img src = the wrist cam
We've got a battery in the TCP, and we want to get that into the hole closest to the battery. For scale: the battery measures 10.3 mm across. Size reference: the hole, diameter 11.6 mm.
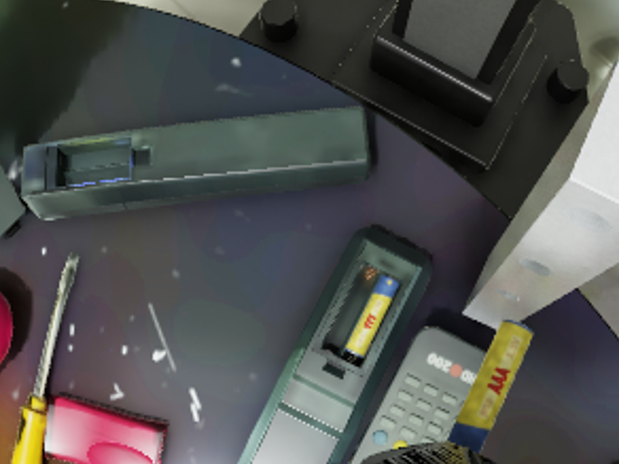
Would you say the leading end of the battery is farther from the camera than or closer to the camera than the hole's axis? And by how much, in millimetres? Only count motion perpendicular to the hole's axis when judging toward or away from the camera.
Can't tell exactly from this view: probably between 2 mm closer and 8 mm farther. I'd look again from closer, or from another side.
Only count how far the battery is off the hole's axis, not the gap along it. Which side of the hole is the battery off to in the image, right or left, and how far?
Right, 2 mm
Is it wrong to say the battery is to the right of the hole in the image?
No
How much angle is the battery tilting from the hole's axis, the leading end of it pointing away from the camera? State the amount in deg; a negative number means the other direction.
1.9
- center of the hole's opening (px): (536, 267)
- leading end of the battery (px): (518, 325)
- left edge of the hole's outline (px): (519, 260)
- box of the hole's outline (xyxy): [519, 258, 553, 276]
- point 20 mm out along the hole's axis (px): (510, 325)
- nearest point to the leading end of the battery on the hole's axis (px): (511, 322)
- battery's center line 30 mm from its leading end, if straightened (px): (477, 415)
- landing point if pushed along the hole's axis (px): (542, 270)
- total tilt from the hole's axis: 1.9°
